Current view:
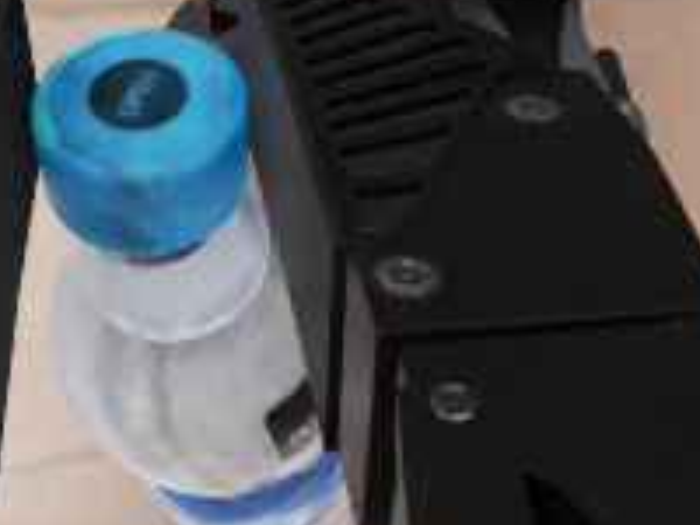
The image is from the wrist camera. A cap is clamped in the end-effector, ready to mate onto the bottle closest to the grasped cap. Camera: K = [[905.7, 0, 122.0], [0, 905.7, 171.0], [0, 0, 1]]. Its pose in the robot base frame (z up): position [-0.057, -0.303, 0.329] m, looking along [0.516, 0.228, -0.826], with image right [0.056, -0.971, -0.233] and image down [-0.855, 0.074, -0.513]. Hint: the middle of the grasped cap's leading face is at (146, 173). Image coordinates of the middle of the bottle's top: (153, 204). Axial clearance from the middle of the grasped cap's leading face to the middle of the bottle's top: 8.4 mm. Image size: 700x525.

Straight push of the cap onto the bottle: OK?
No. Tilt the cap's tail end 10.6° to the left and 5.7° toward the viewer, pivoting on its leading end. Shift the cap 0.8 mm to the left and 0.5 mm toward the viewer. Then slide it straight on.
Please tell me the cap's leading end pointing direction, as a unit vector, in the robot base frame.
[-0.16, 0.14, -0.98]
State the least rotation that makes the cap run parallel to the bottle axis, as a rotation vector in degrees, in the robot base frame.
[-8, -9, 0]
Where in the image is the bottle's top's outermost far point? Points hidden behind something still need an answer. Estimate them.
(129, 145)
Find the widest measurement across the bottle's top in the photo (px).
156 px
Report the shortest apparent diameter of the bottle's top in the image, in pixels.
132 px
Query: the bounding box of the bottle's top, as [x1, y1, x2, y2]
[78, 138, 231, 276]
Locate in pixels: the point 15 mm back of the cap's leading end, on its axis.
(138, 103)
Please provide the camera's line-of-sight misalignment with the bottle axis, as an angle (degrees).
31.6°
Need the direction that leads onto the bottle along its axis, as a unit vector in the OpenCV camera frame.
[0.23, 0.51, 0.83]
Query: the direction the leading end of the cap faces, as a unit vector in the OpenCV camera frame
[0.09, 0.65, 0.76]
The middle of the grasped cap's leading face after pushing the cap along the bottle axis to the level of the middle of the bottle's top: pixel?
(157, 200)
